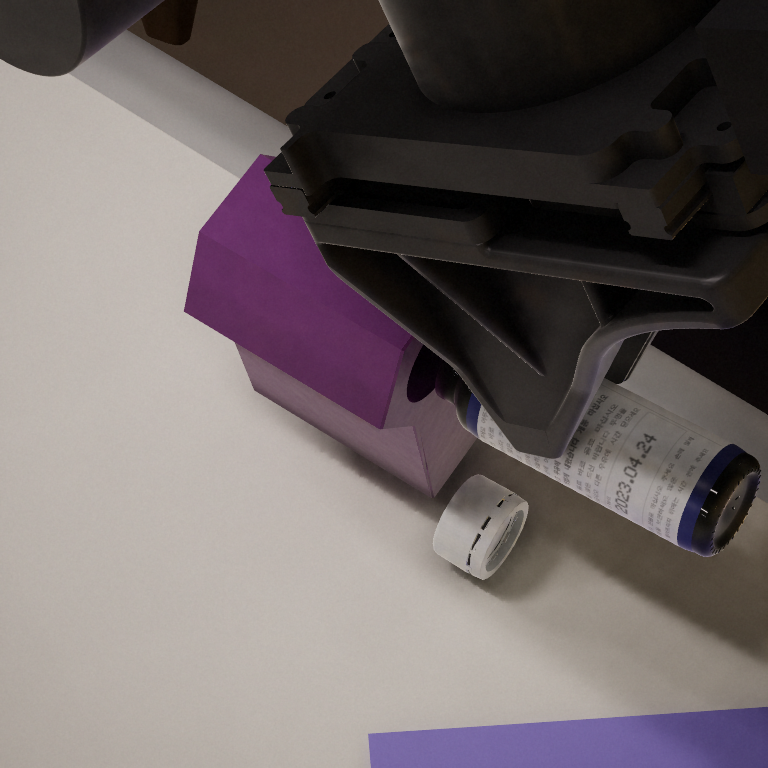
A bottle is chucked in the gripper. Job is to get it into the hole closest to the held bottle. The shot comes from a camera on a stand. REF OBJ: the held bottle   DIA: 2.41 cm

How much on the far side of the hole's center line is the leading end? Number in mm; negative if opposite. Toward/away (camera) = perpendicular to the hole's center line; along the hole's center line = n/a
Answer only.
2
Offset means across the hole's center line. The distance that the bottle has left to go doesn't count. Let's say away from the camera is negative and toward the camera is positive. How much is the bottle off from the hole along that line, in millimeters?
-2 mm
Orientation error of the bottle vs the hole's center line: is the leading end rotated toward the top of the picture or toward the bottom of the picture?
Down
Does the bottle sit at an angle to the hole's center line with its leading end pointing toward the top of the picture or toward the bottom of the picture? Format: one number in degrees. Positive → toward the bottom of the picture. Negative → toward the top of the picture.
3
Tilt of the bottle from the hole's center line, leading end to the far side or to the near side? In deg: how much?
6 deg to the far side
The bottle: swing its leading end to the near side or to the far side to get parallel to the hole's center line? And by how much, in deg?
6 deg to the near side
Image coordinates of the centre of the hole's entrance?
[440, 350]
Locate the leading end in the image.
[456, 364]
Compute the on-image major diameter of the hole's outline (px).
119
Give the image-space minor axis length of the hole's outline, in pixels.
36
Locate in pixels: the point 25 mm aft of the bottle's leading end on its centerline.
[552, 414]
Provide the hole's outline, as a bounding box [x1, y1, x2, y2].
[406, 297, 474, 402]
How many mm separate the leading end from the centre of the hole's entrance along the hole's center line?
4 mm
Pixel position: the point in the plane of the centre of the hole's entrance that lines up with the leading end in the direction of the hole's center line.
[441, 355]
